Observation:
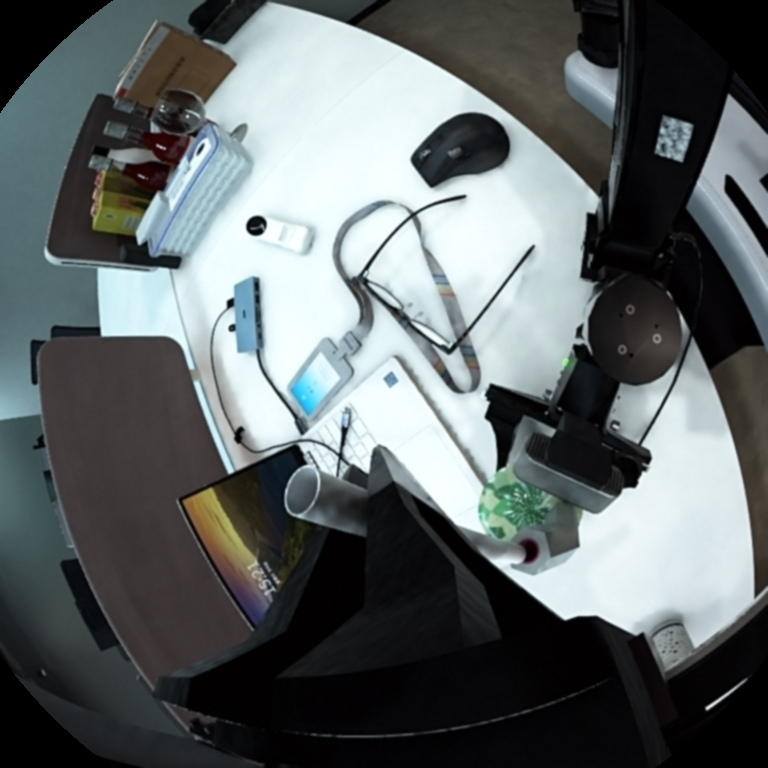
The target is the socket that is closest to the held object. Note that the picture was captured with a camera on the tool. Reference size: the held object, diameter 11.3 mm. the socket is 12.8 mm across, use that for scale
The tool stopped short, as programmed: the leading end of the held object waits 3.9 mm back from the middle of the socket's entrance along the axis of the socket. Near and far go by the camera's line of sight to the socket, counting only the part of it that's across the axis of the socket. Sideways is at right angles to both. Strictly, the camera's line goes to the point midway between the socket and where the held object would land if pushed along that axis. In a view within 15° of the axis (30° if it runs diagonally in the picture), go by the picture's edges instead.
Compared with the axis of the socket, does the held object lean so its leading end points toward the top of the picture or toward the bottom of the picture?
Down
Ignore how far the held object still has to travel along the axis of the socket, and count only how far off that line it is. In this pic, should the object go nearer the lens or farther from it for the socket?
Nearer
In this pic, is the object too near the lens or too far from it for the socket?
Too far
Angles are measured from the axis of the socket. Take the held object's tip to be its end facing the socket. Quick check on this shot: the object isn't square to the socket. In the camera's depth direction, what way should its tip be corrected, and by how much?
Toward the camera, 13°
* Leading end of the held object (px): (517, 554)
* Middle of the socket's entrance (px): (527, 551)
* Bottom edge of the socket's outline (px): (529, 561)
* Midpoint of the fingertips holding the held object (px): (379, 467)
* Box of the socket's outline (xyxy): [518, 540, 537, 561]
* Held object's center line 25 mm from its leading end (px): (504, 551)
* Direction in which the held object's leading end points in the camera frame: [0.61, 0.50, 0.62]
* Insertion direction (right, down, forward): [0.77, 0.30, 0.56]
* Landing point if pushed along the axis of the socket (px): (520, 553)
